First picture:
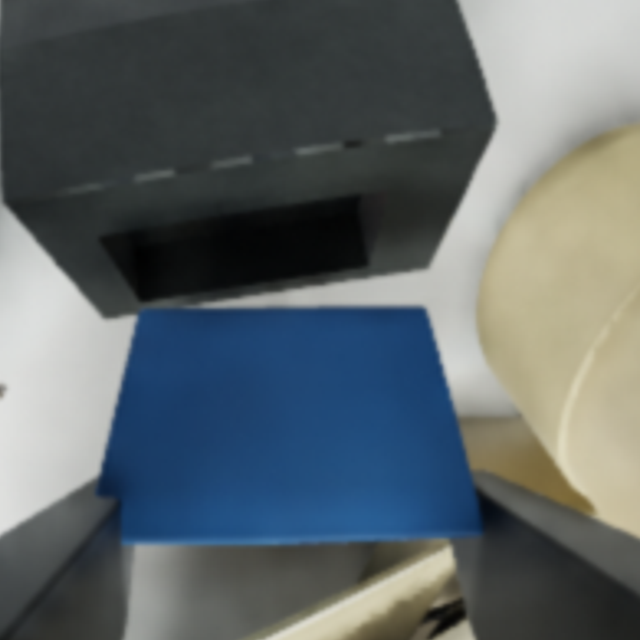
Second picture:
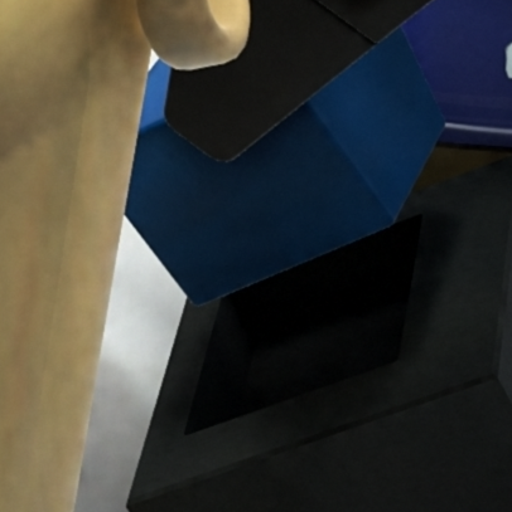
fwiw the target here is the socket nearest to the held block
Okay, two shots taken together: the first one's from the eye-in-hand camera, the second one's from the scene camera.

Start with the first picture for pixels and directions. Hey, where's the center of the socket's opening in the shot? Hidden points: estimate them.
[249, 252]
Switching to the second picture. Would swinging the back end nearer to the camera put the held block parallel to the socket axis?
yes
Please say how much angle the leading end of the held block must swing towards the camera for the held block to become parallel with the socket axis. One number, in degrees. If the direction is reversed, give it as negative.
-8.4
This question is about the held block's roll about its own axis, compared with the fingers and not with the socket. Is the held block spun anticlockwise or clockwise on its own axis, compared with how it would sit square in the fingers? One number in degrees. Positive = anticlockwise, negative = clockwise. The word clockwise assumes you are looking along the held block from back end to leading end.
0.3
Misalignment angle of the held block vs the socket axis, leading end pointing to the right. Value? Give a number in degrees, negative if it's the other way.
0.9
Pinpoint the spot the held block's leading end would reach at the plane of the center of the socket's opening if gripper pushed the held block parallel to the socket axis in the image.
[373, 304]
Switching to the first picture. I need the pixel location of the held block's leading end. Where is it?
[276, 329]
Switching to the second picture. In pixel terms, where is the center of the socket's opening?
[306, 321]
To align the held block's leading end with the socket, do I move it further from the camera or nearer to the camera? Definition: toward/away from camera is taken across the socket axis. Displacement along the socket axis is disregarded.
further
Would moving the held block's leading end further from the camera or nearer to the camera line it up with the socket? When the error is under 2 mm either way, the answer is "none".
further
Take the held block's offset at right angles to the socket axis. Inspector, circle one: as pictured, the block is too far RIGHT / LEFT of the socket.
Right
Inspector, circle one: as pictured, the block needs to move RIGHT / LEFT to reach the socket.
Left
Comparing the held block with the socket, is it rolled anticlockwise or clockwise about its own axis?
clockwise
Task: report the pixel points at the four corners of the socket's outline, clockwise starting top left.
[224, 286], [423, 212], [398, 360], [183, 436]
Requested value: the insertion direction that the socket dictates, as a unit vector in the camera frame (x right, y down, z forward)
[0.48, 0.81, 0.34]
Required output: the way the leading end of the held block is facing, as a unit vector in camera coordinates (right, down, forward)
[0.50, 0.84, 0.20]
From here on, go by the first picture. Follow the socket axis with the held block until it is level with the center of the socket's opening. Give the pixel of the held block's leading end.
[258, 225]
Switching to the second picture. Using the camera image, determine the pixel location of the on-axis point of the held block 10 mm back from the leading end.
[289, 157]
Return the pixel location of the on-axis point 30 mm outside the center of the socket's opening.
[213, 158]
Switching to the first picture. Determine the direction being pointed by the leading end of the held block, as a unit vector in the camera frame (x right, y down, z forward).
[0.00, -0.99, 0.14]
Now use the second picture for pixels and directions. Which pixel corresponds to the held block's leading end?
[323, 215]
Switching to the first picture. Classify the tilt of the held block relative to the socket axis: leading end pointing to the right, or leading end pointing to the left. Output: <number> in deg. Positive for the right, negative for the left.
7.6
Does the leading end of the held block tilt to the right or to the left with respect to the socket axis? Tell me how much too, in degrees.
7.6° right
